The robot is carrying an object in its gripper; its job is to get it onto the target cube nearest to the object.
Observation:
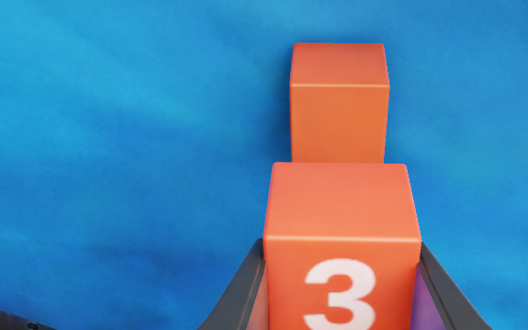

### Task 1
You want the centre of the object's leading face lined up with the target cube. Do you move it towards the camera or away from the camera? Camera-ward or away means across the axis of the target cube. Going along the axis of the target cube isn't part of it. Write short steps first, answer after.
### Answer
Leading end at (337, 217), target cube at (338, 128)
Gap along the axis ≈ 55.4 mm
Pushed straight on, it lands at (335, 102)
Its miss has a component of 26.8 px towards the camera
Scale that way ≈ 2.92 px/mm
Offset = 26.8 / 2.92 = 9.2 mm
=> Away
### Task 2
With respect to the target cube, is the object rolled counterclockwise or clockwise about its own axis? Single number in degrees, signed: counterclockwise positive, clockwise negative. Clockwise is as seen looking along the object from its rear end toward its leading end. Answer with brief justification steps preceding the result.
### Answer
Across its leading end, its midline runs from (274, 216) to (400, 218)
Matched to the target cube, that would run from (274, 216) to (400, 218)
So it's rolled about 0°
=> 0
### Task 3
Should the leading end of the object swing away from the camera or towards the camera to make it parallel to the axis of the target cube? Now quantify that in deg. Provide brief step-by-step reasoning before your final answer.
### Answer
If it were straight, the object would be seen about 38° from end-on
It's seen about 33° from end-on
Its rear end leans 38 - 33 = 5° towards the camera, so its leading end points away from the camera
=> Towards, 5°
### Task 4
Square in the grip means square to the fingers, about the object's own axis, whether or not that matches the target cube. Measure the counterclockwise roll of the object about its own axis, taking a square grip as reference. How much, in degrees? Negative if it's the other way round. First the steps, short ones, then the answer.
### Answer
Across its leading end, its midline runs from (274, 216) to (400, 218)
Square in the fingers, that would run from (274, 216) to (400, 218)
So it's rolled about 0°
=> 0
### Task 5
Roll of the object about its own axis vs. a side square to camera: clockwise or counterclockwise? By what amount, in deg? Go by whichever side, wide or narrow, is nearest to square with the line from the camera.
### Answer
Clockwise, 3°
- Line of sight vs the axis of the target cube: 31°
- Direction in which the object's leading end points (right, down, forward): [0.01, -0.58, 0.81]
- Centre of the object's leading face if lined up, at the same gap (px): (340, 246)
